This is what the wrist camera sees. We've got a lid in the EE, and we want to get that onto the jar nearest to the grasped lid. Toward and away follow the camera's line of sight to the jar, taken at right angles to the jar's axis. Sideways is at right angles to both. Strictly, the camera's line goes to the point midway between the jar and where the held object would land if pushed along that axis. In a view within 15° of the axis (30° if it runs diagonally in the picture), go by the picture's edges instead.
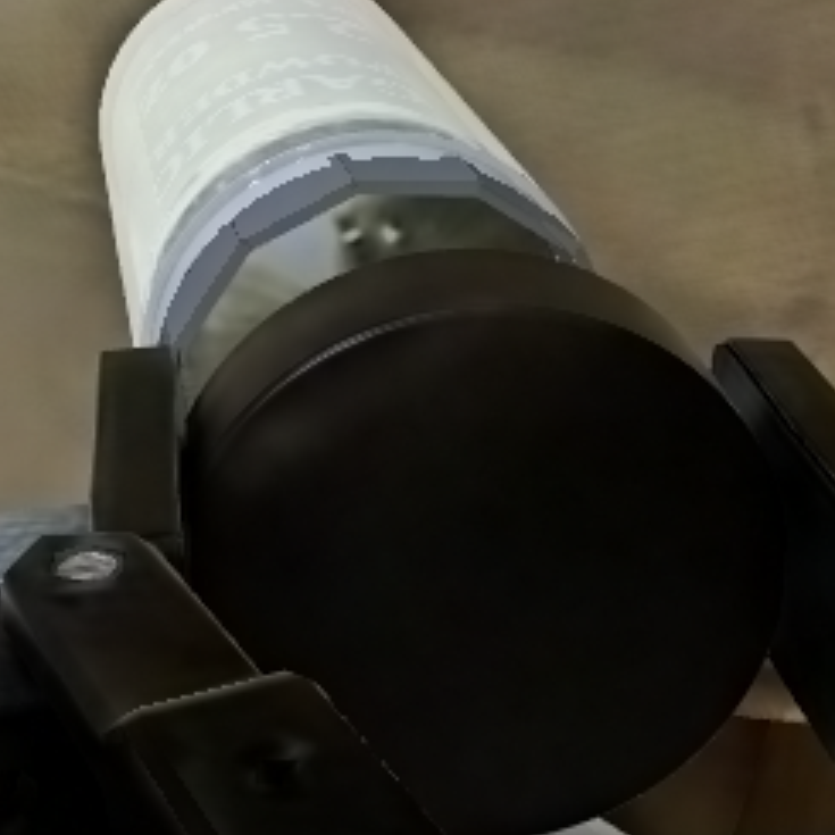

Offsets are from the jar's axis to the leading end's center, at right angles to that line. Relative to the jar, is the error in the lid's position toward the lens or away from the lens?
Away from the lens
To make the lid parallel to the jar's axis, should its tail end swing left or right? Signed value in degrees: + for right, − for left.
4
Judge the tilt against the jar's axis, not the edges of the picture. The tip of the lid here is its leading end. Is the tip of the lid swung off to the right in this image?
Yes.
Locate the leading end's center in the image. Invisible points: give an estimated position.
(453, 514)
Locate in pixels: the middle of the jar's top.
(401, 404)
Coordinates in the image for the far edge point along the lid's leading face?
(572, 729)
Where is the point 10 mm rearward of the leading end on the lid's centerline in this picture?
(475, 572)
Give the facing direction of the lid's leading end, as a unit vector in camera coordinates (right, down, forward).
[-0.04, -0.34, 0.94]
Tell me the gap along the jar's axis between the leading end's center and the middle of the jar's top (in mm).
15.6 mm
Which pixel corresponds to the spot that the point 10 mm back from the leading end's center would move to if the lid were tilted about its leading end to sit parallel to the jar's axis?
(483, 568)
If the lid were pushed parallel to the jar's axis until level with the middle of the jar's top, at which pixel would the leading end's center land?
(414, 442)
